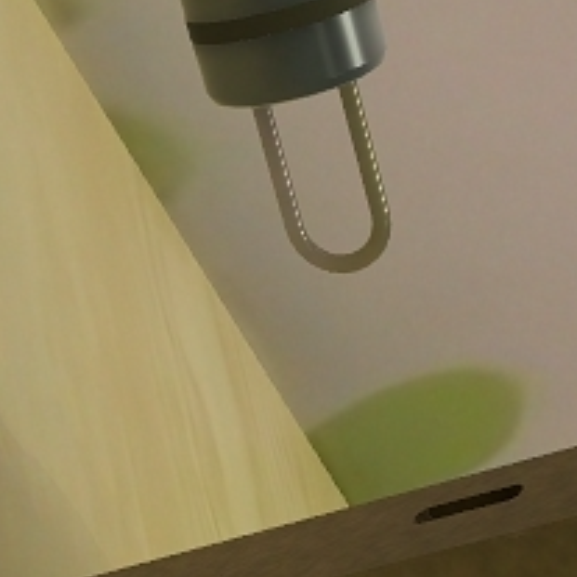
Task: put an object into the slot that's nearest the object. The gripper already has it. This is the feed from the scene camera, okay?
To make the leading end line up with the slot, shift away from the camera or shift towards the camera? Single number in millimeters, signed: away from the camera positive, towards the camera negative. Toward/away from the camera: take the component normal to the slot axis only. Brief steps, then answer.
Leading end at (350, 272), slot at (467, 504)
Gap along the axis ≈ 29.9 mm
Pushed straight in, it lands at (458, 512)
Its miss has a component of 3.9 px towards the camera
Scale that way ≈ 3.34 px/mm
Offset = 3.9 / 3.34 = 1.2 mm
Final answer: 1.2

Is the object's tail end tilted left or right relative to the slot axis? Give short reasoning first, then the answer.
Leading end at (350, 272)
20 mm back along its center line: (302, 88)
If it were straight, that would be at (272, 99)
The difference has a component of 30.8 px right
At about 9.78 px/mm, that's 30.8 / 9.78 = 3.1 mm
Its tail end leans asin(3.1 / 20) = 9° that way, so its leading end points left
Final answer: Right

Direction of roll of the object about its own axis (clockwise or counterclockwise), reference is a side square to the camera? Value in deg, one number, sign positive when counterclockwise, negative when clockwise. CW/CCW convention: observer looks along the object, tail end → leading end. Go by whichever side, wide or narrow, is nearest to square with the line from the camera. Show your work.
Across its leading end, its midline runs from (316, 277) to (385, 267)
Square to the camera, that would run from (315, 282) to (386, 263)
So it's rolled about 22° clockwise
Final answer: -22

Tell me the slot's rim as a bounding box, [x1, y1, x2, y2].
[413, 484, 522, 523]

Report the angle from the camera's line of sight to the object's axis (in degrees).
75

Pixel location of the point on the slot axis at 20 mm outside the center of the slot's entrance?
(397, 346)

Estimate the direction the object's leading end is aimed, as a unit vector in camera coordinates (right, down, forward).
[0.23, 0.89, 0.39]
